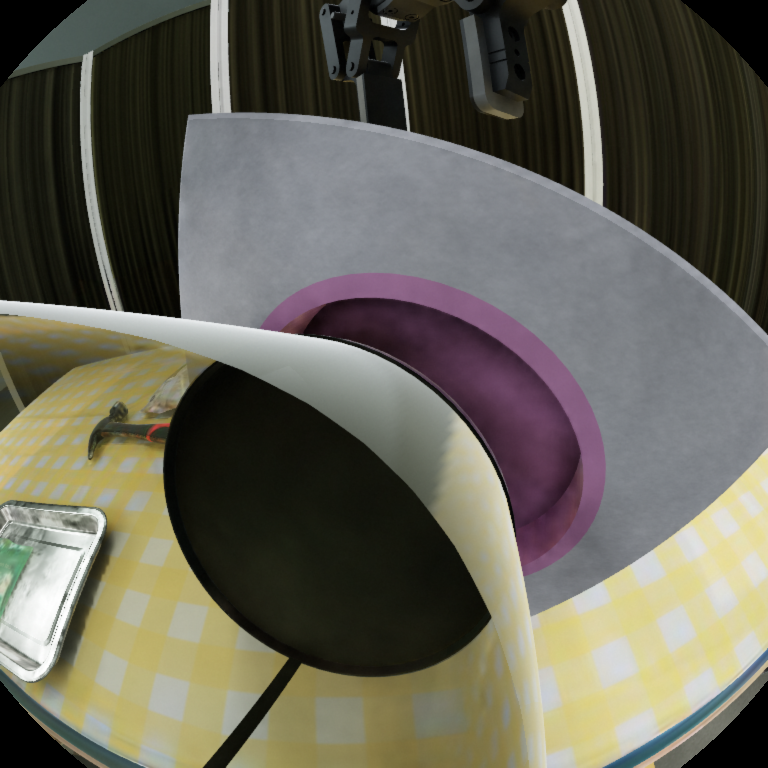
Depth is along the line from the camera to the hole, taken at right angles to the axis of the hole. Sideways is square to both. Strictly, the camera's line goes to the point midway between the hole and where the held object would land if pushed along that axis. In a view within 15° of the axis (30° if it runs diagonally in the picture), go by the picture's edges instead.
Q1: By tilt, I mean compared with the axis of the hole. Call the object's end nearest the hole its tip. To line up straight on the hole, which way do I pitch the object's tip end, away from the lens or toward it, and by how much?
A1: Toward the lens, 28°

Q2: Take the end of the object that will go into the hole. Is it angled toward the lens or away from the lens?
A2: Away from the lens

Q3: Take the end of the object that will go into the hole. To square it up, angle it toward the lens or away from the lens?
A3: Toward the lens

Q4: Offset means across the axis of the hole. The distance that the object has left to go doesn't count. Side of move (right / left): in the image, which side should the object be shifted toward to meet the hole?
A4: Right

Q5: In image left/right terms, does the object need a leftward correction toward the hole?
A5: No

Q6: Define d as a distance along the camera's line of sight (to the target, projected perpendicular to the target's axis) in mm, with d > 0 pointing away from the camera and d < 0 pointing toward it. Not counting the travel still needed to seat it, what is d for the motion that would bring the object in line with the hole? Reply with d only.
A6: -5.7
